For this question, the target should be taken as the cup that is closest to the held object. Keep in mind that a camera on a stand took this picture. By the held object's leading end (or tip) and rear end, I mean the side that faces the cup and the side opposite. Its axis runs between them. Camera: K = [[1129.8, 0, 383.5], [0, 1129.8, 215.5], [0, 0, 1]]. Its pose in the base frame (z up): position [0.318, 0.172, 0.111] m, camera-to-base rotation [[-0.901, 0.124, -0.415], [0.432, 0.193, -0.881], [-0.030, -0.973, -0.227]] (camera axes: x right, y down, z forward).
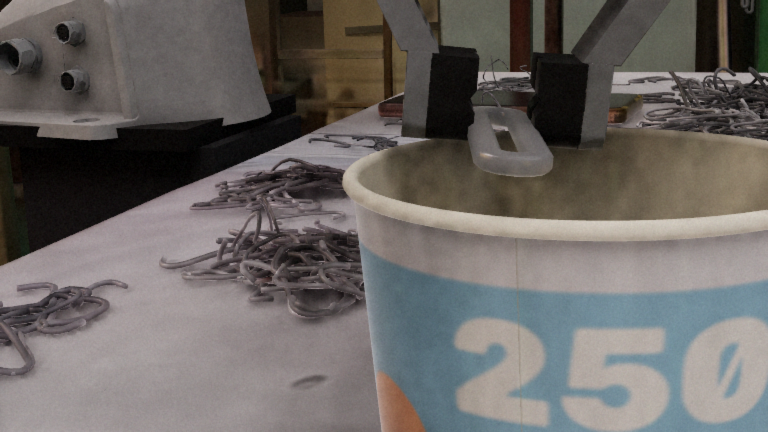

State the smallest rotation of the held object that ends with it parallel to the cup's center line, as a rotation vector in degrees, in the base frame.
[3, 5, 0]
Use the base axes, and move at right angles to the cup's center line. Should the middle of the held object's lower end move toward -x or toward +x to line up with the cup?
-x
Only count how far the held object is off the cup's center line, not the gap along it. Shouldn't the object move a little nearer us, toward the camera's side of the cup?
Yes
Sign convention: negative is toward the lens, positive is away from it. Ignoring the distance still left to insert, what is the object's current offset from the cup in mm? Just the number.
5
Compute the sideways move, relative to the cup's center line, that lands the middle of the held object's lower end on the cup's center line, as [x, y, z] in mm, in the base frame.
[-11.3, 13.5, 0.0]
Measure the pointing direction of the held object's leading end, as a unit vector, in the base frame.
[0.08, -0.05, -1.00]
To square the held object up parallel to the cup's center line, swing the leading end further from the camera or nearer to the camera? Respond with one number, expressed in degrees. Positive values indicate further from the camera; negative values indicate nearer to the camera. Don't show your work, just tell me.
0
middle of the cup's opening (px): (590, 165)
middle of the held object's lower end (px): (503, 146)
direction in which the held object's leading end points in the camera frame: [-0.07, 0.97, 0.24]
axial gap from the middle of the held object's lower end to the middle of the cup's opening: 0.3 cm
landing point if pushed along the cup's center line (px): (503, 161)
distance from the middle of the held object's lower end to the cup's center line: 1.8 cm
